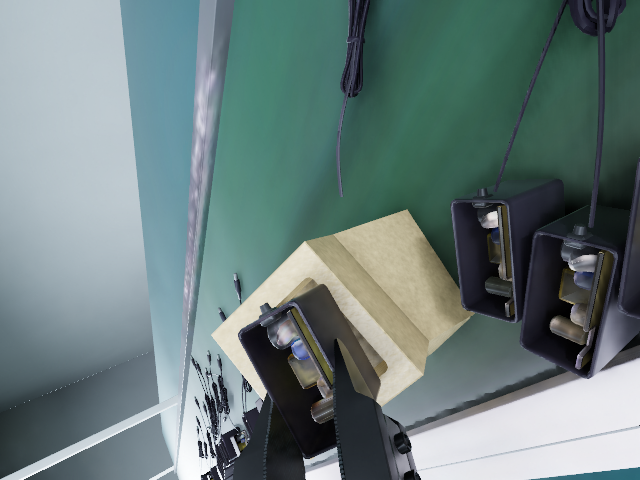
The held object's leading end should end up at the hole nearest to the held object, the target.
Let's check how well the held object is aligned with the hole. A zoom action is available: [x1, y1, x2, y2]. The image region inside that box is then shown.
[180, 230, 430, 480]
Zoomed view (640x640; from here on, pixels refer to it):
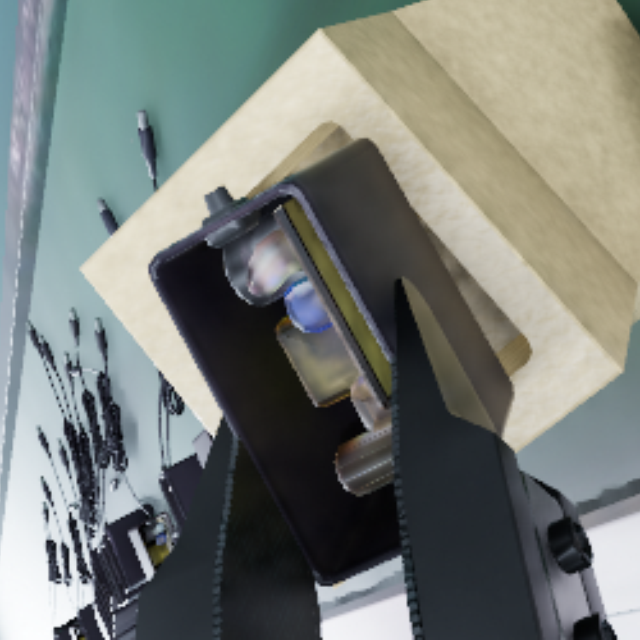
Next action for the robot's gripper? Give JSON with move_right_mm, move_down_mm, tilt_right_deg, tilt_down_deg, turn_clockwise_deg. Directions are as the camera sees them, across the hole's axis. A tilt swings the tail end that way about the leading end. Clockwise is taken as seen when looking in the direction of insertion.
{"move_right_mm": -1.4, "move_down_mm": -1.7, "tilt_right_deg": -3, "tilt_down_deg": 2, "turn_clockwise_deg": -12}
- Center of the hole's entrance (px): (374, 281)
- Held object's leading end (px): (379, 295)
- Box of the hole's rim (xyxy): [223, 113, 539, 450]
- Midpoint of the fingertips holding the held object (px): (332, 320)
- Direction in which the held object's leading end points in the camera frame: [0.27, -0.04, 0.96]
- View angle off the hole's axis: 26°
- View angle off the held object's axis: 22°
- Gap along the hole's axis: 1.3 mm
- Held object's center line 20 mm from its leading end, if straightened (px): (340, 339)
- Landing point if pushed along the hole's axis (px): (382, 292)
